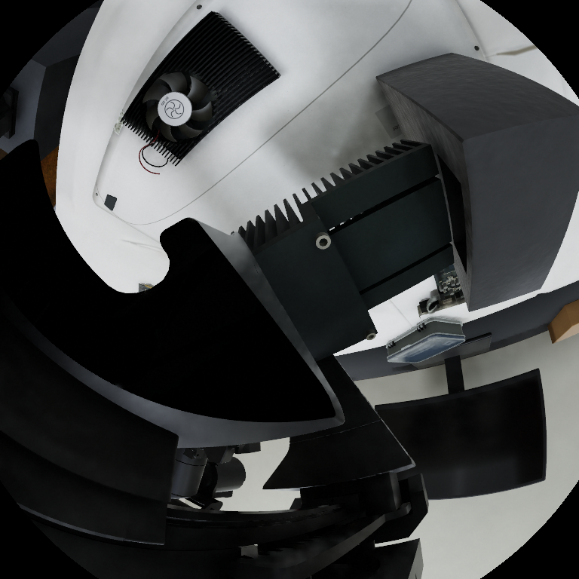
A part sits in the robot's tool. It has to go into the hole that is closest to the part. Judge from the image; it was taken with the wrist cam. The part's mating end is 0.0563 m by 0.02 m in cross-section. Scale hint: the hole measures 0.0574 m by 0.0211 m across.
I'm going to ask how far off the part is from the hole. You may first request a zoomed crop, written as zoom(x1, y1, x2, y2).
zoom(240, 50, 510, 320)
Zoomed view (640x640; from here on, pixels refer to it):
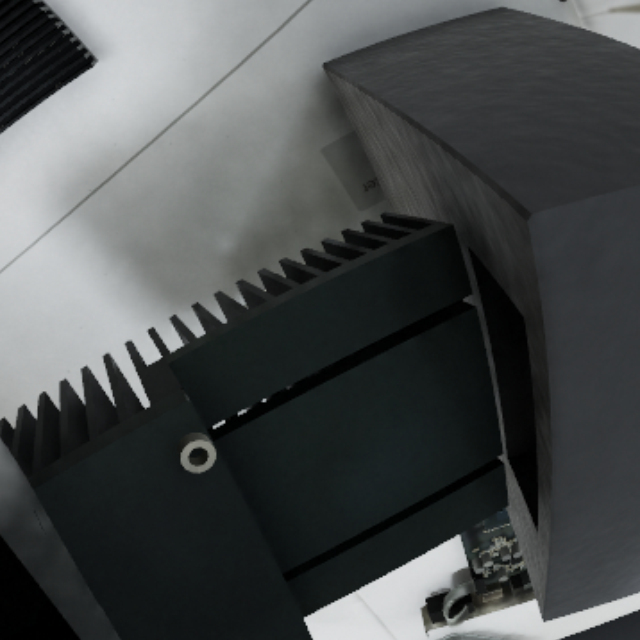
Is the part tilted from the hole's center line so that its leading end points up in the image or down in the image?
up
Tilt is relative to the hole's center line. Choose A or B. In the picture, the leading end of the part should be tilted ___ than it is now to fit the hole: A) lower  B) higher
A
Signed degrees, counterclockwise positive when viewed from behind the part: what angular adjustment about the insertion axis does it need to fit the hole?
-13.0
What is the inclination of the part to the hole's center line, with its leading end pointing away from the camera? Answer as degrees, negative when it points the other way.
+18.1
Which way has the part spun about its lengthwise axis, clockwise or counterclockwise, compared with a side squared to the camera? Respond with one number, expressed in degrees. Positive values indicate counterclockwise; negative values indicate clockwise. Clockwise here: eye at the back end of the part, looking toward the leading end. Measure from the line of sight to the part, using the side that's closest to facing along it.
-33.0
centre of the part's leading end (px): (459, 363)
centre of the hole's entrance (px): (515, 405)
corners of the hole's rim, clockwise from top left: (467, 244), (524, 317), (537, 534), (507, 458)
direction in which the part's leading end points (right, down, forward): [0.86, -0.45, -0.24]
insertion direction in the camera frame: [0.81, -0.26, -0.52]
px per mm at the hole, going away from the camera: 1.1
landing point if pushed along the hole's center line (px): (496, 350)
